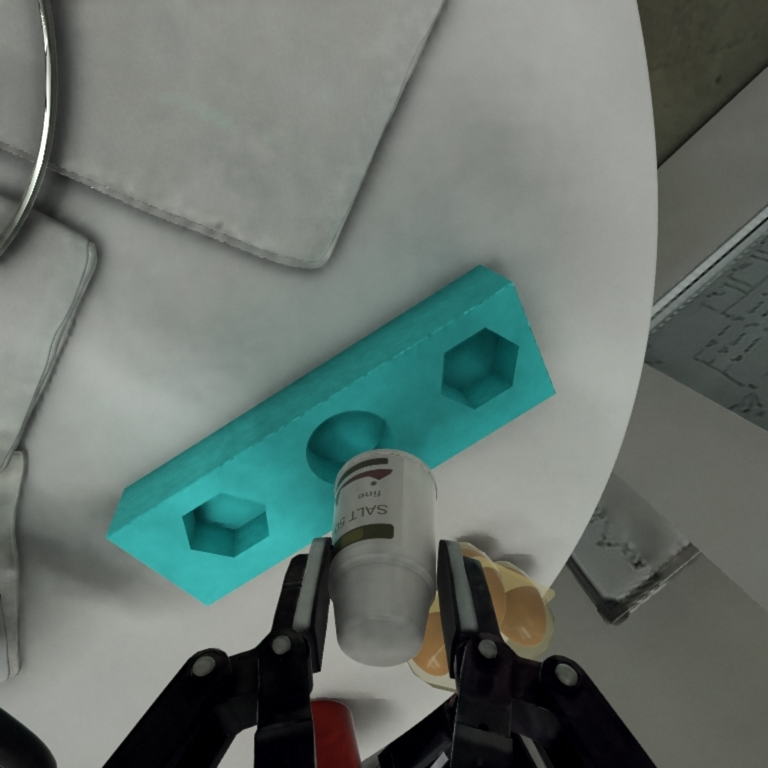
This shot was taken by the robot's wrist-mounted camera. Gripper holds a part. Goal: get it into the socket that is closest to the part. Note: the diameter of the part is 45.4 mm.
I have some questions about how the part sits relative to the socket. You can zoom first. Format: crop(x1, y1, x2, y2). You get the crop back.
crop(160, 260, 570, 670)
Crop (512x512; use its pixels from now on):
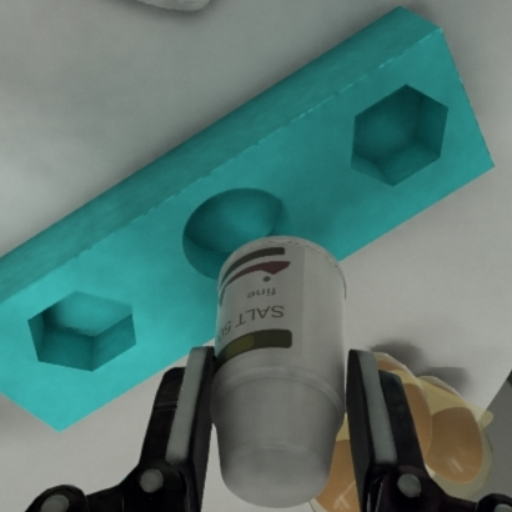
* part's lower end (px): (282, 286)
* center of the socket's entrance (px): (239, 236)
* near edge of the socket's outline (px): (223, 191)
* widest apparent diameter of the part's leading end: 127 px
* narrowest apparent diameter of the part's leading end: 96 px
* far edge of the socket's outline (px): (253, 277)
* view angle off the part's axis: 43 degrees
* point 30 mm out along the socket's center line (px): (254, 285)
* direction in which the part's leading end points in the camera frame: [0.01, -0.49, 0.87]
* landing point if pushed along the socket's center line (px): (260, 227)

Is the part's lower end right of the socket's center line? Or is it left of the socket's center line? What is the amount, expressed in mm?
right, 9.3 mm

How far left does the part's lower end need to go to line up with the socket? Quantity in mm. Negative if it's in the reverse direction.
9.3

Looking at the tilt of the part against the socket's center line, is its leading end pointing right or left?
right

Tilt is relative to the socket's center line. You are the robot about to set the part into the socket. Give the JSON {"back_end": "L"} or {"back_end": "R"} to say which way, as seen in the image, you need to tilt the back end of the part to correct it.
{"back_end": "R"}
